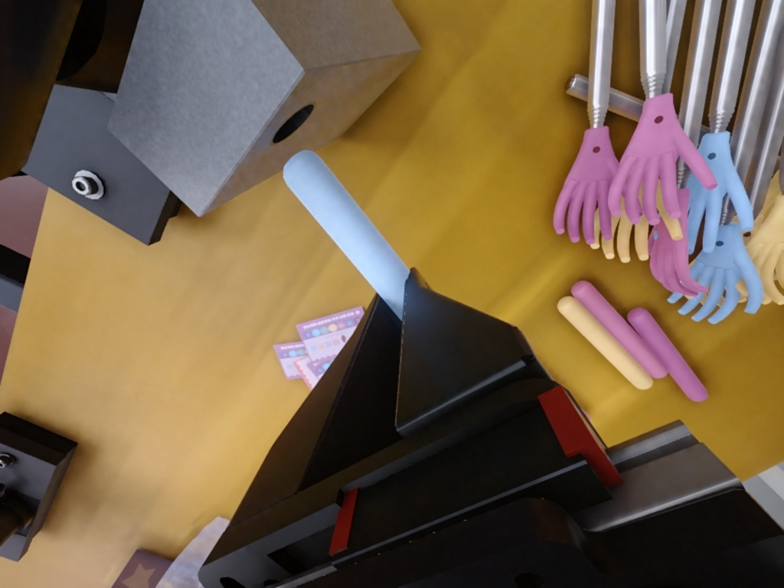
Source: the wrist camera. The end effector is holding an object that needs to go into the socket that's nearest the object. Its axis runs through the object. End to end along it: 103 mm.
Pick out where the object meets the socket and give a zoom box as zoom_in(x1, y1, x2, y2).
zoom_in(180, 40, 450, 310)
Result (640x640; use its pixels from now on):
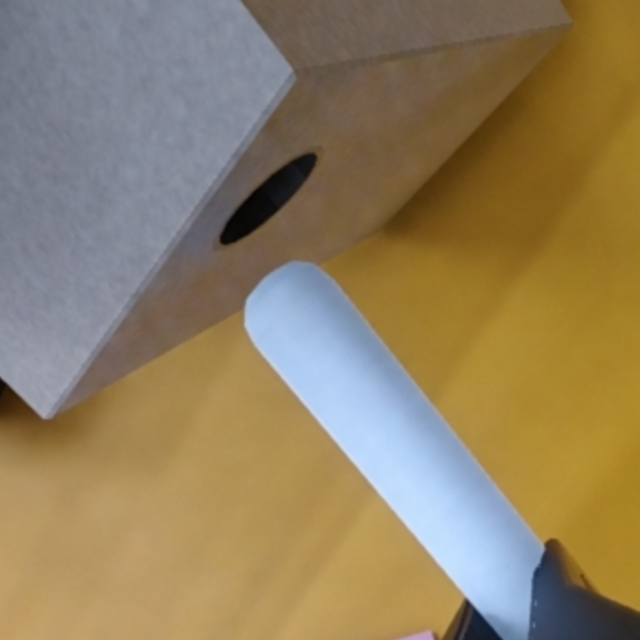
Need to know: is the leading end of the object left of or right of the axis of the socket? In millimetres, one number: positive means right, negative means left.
-6.6
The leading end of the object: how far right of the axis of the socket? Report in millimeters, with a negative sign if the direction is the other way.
-6.6
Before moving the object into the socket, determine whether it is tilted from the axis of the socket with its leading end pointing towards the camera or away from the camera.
away
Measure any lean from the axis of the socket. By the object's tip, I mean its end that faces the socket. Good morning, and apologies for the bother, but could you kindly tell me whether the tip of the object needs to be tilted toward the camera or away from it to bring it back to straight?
Toward
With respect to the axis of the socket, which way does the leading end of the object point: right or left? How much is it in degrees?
1 degree right
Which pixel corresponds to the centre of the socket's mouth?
(268, 200)
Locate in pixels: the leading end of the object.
(267, 278)
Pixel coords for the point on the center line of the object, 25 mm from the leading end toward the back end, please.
(393, 432)
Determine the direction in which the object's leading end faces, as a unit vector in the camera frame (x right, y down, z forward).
[-0.62, -0.74, -0.26]
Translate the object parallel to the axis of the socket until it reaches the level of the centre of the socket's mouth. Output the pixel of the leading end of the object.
(230, 235)
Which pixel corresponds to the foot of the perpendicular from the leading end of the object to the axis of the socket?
(305, 244)
